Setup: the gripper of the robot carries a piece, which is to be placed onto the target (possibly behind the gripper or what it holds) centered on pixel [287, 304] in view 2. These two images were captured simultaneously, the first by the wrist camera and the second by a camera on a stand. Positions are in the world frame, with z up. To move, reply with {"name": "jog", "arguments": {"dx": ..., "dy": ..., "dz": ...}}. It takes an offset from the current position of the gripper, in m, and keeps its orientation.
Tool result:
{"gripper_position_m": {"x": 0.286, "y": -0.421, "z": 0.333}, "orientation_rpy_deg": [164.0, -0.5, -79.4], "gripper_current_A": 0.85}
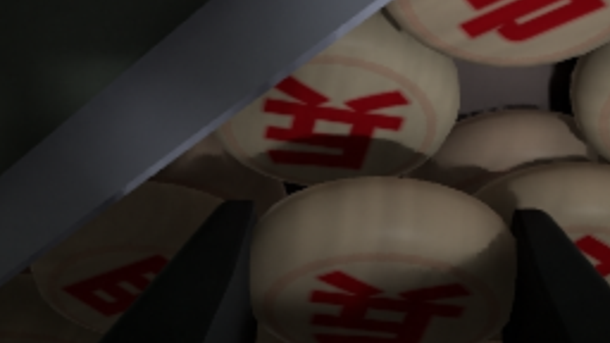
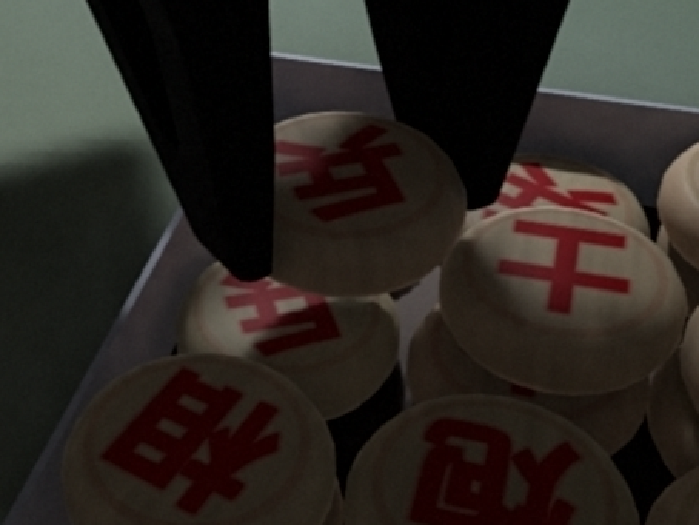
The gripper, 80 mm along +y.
{"name": "jog", "arguments": {"dx": 0.000, "dy": 0.080, "dz": 0.000}}
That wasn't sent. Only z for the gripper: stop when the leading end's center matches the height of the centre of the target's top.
{"name": "jog", "arguments": {"dx": 0.000, "dy": 0.000, "dz": -0.011}}
